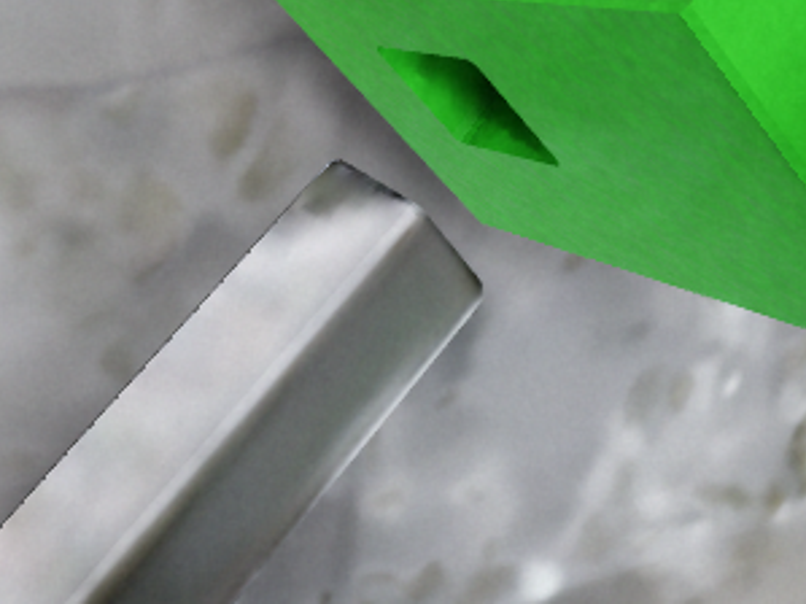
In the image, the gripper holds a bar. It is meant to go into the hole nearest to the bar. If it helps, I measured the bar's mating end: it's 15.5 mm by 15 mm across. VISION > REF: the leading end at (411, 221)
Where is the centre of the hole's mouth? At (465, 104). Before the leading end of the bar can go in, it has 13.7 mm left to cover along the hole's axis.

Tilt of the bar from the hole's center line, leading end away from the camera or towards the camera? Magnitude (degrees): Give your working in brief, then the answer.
If it were straight, the bar would be seen about 77° from end-on
It's seen about 81° from end-on
Its rear end leans 81 - 77 = 4° away from the camera, so its leading end points towards the camera
=> Towards, 4°
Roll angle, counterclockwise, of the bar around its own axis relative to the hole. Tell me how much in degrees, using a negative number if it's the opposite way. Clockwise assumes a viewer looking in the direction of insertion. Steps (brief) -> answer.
Across its leading end, its midline runs from (374, 175) to (446, 263)
Matched to the hole, that would run from (369, 172) to (452, 266)
So it's rolled about 8° clockwise
=> -8
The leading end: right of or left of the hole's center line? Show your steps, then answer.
Leading end at (411, 221), hole at (465, 104)
Gap along the axis ≈ 13.7 mm
Pushed straight in, it lands at (486, 115)
Its miss has a component of 24.1 px right
Scale that way ≈ 9.68 px/mm
Offset = 24.1 / 9.68 = 2.5 mm
=> Right
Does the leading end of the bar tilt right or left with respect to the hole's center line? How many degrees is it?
Right, 5°
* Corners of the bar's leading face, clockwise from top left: (332, 150), (420, 204), (494, 294), (403, 235)
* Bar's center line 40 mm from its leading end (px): (124, 550)
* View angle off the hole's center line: 71°
